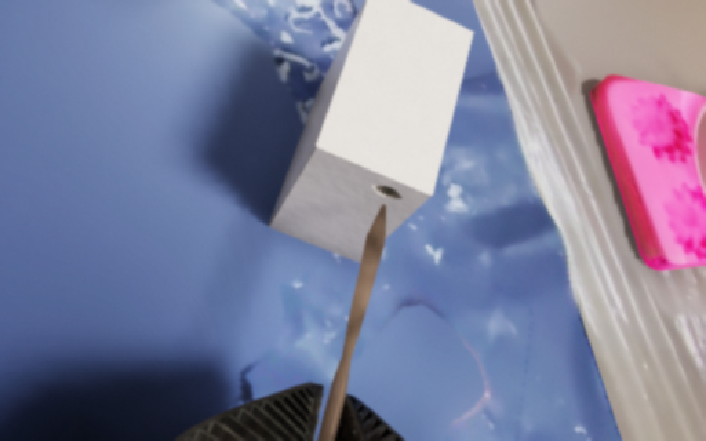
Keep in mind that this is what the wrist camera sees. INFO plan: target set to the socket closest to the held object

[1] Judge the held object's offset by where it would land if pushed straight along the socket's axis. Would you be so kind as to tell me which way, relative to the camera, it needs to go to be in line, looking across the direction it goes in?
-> Toward the camera

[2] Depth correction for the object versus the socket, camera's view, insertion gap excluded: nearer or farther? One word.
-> nearer

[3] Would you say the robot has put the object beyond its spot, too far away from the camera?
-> Yes

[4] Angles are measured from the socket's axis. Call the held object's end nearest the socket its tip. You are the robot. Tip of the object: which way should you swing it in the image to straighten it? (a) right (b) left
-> a
